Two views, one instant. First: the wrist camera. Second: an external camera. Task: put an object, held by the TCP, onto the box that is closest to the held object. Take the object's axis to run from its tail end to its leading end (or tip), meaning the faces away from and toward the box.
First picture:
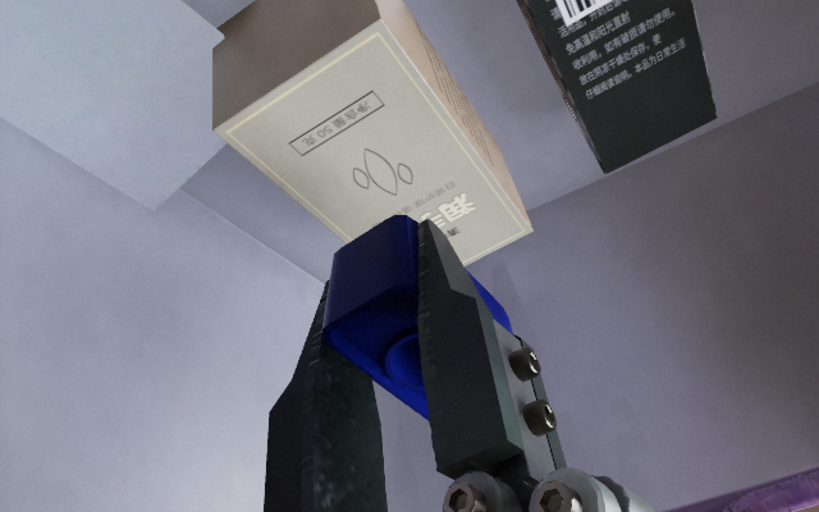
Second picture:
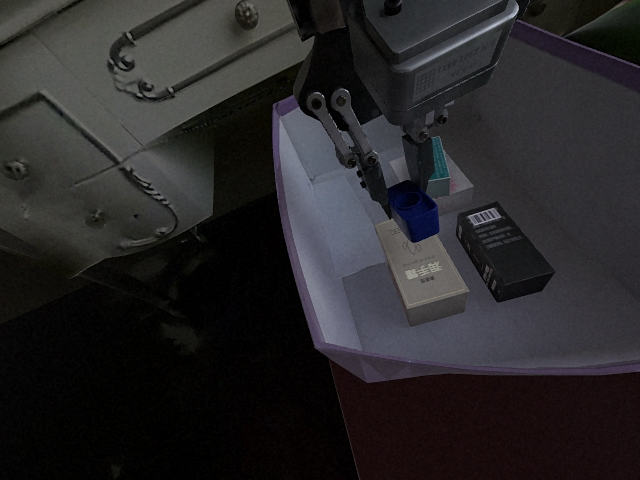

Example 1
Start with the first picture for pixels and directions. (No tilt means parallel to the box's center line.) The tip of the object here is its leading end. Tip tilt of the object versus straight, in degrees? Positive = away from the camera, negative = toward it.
+10°

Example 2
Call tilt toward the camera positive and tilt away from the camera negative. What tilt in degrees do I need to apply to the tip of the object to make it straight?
+10°

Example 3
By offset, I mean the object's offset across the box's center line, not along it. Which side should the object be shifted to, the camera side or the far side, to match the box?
The far side, 4.3 mm.

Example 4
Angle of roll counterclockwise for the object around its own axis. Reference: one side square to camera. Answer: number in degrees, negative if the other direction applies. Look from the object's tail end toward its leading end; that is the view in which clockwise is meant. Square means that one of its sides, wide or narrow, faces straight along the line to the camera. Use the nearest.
33

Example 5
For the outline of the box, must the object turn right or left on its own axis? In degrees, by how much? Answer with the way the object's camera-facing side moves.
6° right

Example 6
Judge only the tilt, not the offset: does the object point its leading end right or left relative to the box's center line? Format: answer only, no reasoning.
Right
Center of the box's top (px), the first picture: [397, 189]
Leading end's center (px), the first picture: [424, 286]
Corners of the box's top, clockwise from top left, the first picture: [212, 130], [384, 18], [533, 232], [405, 296]
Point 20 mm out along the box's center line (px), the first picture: [410, 242]
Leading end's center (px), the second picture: [413, 222]
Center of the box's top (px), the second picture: [414, 252]
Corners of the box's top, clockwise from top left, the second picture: [374, 223], [422, 207], [469, 291], [406, 308]
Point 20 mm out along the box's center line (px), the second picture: [413, 240]
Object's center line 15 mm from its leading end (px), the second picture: [409, 208]
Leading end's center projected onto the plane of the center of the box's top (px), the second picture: [415, 248]
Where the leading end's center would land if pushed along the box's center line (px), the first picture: [396, 178]
